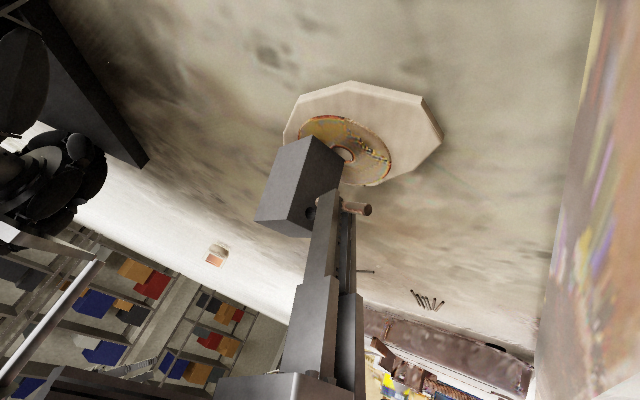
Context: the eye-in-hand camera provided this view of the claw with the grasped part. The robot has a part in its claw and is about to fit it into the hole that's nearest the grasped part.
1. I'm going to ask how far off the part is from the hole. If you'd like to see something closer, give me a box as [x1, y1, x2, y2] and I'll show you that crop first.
[270, 150, 370, 250]
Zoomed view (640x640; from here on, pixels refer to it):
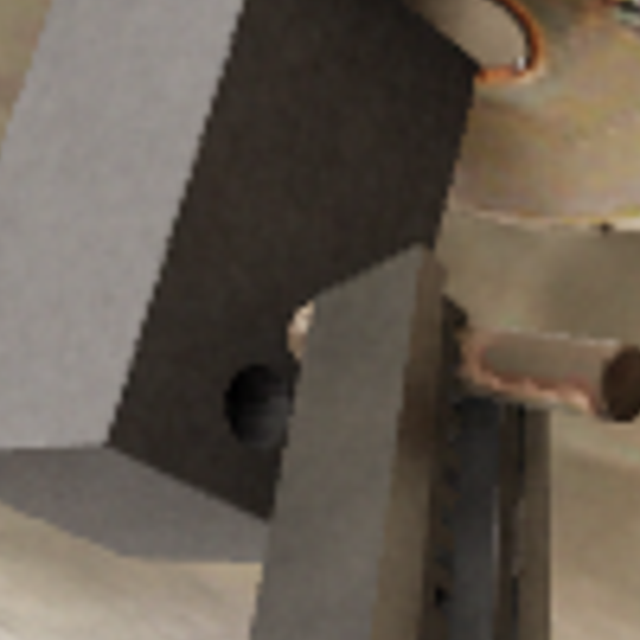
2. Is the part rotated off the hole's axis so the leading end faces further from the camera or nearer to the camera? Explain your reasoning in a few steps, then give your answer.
If it were straight, the part would be seen about 43° from end-on
It's seen about 36° from end-on
Its back end leans 43 - 36 = 7° nearer to the camera, so its leading end points further from the camera
So: Further
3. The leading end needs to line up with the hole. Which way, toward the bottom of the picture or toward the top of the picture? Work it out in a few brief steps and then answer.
Leading end at (313,334), hole at (258,406)
Gap along the axis ≈ 5.8 mm
Pushed straight in, it lands at (274,339)
Its miss has a component of 66.1 px toward the top of the picture
Scale that way ≈ 9.87 px/mm
Offset = 66.1 / 9.87 = 6.7 mm
So: Down
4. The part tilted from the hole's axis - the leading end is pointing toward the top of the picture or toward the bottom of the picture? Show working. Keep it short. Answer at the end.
Leading end at (313,334)
30 mm back along its center line: (516,366)
If it were straight, that would be at (545,307)
The difference has a component of 56.1 px toward the bottom of the picture
At about 11.58 px/mm, that's 56.1 / 11.58 = 4.8 mm
Its back end leans asin(4.8 / 30) = 9° that way, so its leading end points toward the top of the picture
So: Up
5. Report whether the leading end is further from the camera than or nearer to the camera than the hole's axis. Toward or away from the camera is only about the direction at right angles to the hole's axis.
Further
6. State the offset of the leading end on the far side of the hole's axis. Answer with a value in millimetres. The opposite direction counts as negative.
3.0
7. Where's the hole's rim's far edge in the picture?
(291,403)
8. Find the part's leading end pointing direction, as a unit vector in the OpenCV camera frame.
[-0.58, -0.08, 0.81]
